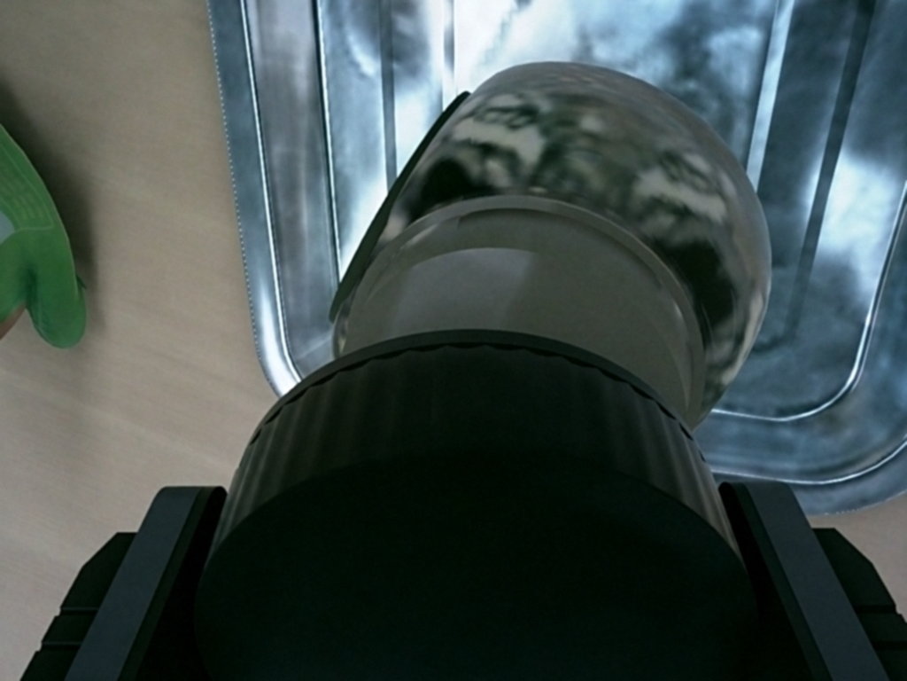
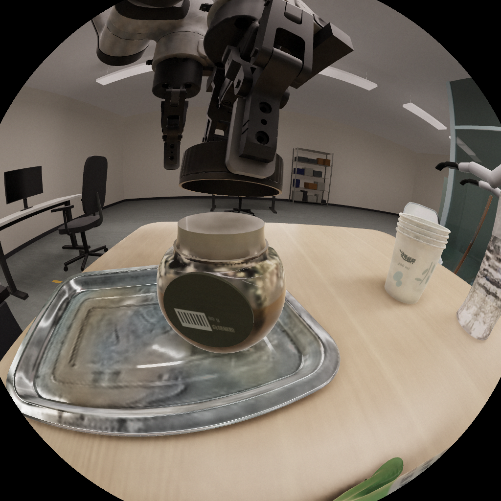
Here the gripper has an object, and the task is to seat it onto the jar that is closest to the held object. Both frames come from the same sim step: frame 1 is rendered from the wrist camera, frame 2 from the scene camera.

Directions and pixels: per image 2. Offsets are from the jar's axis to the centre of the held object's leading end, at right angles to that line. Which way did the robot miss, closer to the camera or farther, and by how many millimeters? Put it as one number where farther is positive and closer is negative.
+0.9 mm

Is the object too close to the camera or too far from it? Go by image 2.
Too far

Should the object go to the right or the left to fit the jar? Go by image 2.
It should go to the left.

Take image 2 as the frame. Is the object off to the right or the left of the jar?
It's off to the right.

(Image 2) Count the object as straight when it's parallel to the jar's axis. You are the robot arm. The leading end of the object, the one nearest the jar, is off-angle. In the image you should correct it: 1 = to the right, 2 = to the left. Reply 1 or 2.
1

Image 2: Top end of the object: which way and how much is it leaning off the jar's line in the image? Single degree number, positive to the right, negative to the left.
3°

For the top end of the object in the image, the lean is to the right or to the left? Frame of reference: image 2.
right

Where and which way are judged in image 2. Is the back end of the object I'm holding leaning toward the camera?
No.
